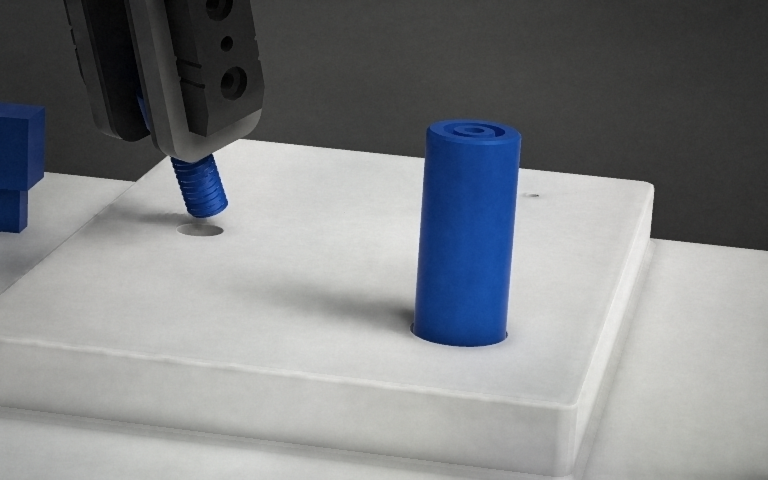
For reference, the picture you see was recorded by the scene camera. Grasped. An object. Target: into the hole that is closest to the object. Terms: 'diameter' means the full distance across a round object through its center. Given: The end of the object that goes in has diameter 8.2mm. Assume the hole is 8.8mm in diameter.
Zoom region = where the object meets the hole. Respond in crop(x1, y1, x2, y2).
crop(170, 160, 270, 260)
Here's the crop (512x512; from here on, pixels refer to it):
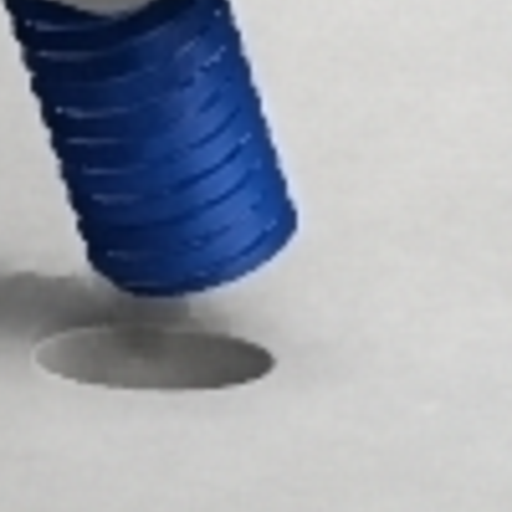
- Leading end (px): (194, 241)
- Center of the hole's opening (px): (153, 355)
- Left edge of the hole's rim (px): (34, 350)
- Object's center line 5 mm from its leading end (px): (158, 133)
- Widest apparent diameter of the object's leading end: 213 px
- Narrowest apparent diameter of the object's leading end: 104 px
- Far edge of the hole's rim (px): (155, 322)
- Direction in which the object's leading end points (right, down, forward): [0.23, 0.82, 0.52]
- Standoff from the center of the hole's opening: 3.6 mm
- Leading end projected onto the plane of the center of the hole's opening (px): (190, 330)
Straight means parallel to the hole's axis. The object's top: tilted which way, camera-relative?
Toward the camera.
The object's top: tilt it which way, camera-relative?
Away from the camera.
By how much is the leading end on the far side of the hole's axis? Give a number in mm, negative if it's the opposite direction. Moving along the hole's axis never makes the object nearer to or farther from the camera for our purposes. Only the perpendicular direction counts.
3.5
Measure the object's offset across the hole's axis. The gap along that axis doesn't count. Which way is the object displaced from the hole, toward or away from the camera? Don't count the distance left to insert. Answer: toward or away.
away
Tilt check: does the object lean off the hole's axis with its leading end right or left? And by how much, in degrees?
Right, 17 deg
